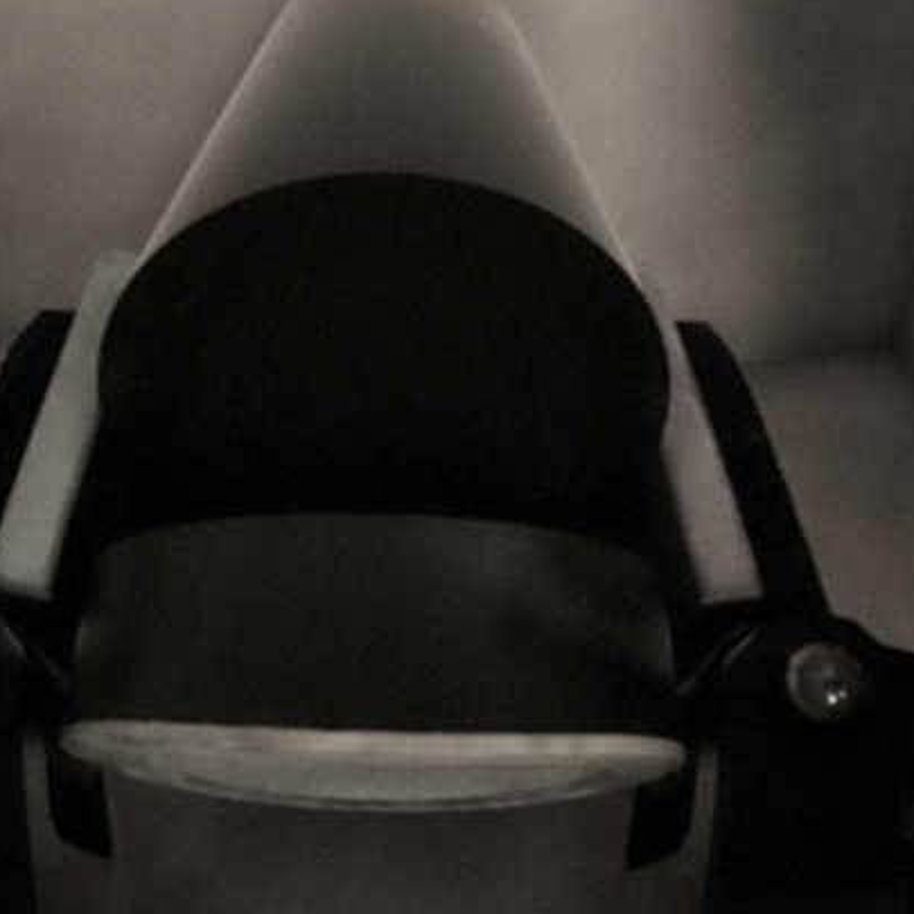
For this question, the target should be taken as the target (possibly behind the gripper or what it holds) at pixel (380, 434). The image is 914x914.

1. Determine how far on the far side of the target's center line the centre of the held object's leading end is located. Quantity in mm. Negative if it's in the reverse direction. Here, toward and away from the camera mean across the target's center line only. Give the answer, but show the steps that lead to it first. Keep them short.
Leading end at (374, 623), target at (380, 434)
Gap along the axis ≈ 7.4 mm
Pushed straight on, it lands at (377, 549)
Its miss has a component of 114.3 px further from the camera
Scale that way ≈ 8.98 px/mm
Offset = 114.3 / 8.98 = 12.7 mm
=> 12.7

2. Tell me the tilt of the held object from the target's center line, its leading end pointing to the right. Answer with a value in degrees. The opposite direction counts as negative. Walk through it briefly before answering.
Leading end at (374, 623)
10 mm back along its center line: (370, 752)
If it were straight, that would be at (368, 739)
The difference has a component of 2.5 px to the right
At about 15.31 px/mm, that's 2.5 / 15.31 = 0.2 mm
Its tail end leans asin(0.2 / 10) = 1° that way, so its leading end points to the left
=> -1

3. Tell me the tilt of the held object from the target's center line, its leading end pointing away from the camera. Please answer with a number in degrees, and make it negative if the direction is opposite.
-18
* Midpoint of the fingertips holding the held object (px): (378, 313)
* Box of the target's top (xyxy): [101, 171, 668, 603]
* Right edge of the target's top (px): (664, 435)
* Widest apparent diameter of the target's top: 567 px
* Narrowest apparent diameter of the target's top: 424 px
